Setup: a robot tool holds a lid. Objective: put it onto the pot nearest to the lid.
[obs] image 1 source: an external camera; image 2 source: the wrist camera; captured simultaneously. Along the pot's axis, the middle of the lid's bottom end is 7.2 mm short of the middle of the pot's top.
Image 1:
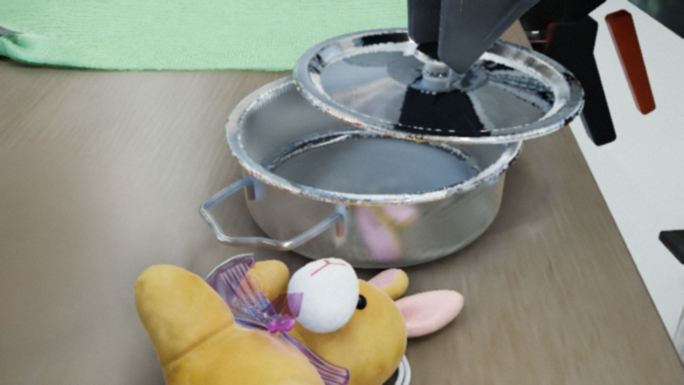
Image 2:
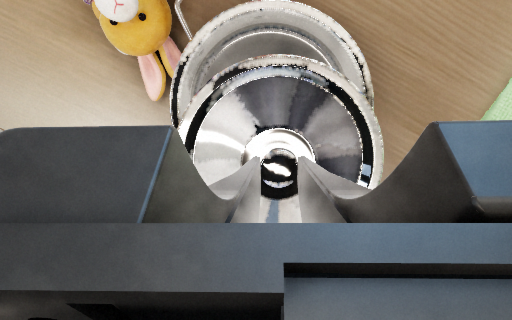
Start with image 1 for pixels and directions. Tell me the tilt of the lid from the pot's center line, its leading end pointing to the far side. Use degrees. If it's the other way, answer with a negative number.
-2
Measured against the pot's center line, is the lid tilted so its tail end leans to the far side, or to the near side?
Far side
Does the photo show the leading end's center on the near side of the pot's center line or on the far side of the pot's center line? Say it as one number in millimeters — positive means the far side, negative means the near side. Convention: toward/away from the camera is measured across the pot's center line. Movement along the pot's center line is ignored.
+15
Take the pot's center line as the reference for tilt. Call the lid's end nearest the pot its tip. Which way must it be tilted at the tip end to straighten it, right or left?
right
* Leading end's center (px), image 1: [435, 83]
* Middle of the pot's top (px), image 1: [373, 120]
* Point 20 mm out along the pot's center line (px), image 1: [374, 64]
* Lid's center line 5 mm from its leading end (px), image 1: [437, 70]
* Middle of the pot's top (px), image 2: [271, 108]
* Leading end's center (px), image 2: [277, 162]
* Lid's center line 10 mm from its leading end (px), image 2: [278, 168]
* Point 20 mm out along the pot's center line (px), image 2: [273, 109]
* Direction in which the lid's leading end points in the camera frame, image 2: [0.01, -0.24, 0.97]
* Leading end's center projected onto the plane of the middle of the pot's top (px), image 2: [276, 159]
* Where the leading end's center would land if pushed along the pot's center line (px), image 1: [434, 102]
